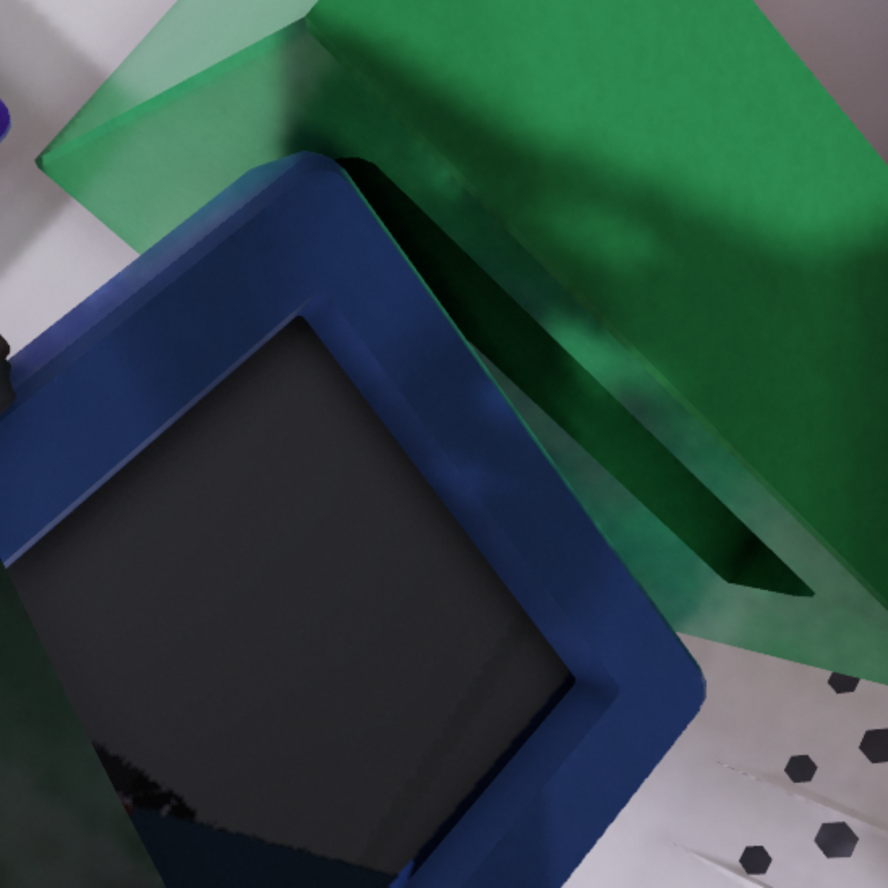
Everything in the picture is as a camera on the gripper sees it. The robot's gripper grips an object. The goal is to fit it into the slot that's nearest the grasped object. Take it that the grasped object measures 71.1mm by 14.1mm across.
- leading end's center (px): (506, 429)
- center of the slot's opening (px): (570, 398)
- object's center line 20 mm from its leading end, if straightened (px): (398, 599)
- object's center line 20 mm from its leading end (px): (368, 570)
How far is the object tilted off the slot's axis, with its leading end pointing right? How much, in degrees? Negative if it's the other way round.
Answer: 11
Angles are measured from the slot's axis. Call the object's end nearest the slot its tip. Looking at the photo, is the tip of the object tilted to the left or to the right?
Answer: To the right.
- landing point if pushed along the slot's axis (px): (542, 372)
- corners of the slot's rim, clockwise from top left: (289, 173), (361, 151), (824, 601), (726, 582)
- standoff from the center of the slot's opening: 7 mm
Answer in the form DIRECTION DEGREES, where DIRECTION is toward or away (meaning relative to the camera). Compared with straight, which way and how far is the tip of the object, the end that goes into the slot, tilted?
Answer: away 4
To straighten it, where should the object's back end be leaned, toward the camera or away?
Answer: It should be leaned away from the camera.
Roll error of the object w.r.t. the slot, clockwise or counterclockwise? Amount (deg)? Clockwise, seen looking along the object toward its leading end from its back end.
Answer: 1 deg counterclockwise
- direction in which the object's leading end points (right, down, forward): [0.66, -0.61, 0.43]
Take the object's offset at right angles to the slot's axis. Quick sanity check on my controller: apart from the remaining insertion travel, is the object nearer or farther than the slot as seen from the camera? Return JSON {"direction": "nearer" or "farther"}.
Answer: {"direction": "nearer"}
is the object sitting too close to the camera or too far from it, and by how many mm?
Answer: too close to the camera, 2 mm
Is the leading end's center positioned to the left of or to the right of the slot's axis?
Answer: left
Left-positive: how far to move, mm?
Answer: -4 mm
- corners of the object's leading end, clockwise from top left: (273, 155), (333, 134), (727, 689), (643, 661)
